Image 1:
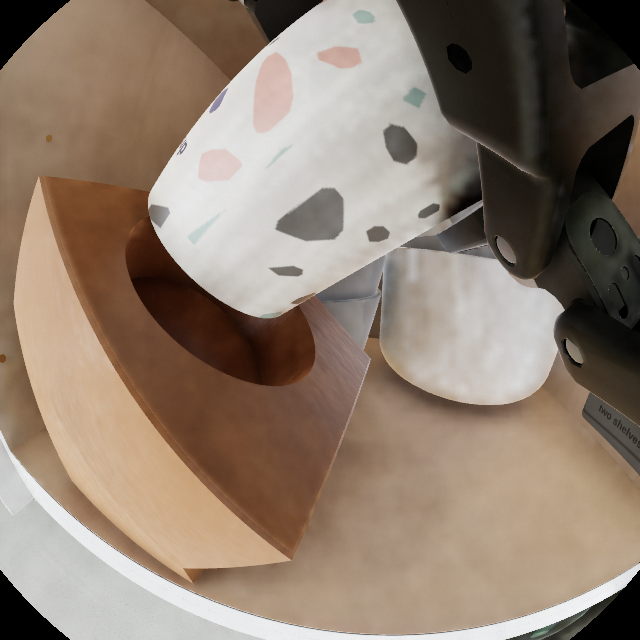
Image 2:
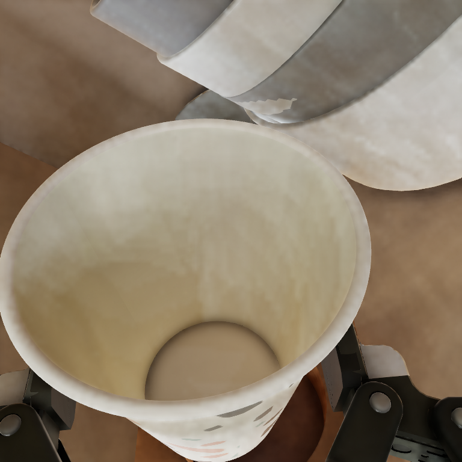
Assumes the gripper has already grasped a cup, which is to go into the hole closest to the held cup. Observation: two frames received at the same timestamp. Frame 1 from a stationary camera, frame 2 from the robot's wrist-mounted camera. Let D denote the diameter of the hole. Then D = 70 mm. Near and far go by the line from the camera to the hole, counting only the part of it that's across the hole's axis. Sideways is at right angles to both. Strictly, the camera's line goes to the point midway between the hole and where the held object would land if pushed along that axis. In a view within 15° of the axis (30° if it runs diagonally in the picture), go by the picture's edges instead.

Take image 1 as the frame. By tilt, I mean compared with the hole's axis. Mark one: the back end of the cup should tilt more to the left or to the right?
left

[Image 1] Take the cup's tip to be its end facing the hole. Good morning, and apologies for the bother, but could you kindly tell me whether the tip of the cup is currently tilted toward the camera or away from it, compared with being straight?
Away

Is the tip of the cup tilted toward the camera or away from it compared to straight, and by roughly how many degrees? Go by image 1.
Away from the camera, 2°

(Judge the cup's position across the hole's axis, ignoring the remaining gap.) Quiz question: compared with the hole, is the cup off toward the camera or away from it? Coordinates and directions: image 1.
Away from it

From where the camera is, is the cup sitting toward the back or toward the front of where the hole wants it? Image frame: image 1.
back

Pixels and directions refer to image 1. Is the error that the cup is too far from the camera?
Yes

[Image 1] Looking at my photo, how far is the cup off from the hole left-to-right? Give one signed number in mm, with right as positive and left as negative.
-10.6 mm

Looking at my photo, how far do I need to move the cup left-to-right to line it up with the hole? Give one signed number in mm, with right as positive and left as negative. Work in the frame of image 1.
+10.6 mm

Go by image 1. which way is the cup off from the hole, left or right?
left
